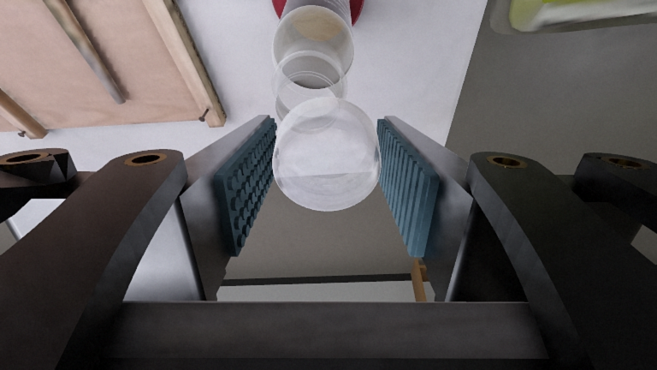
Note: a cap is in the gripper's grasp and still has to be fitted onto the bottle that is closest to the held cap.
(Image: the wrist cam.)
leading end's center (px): (327, 145)
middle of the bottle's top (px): (307, 106)
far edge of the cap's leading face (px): (323, 185)
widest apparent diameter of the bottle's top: 66 px
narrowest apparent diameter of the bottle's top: 56 px
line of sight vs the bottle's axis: 34 deg
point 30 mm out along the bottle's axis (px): (303, 145)
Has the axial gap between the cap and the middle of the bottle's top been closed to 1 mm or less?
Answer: no
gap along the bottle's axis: 33 mm
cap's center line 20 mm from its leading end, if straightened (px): (326, 181)
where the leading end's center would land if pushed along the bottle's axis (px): (328, 101)
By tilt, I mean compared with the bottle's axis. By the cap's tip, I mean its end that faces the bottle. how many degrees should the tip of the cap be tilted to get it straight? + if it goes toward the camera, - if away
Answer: +14°
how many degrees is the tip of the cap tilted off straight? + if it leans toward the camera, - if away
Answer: -14°
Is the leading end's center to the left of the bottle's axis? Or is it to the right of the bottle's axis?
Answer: right
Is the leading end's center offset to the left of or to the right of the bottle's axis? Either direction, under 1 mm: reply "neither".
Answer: right
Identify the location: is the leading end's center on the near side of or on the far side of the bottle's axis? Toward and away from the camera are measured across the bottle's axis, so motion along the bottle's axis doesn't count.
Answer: near side
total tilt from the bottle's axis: 14 deg
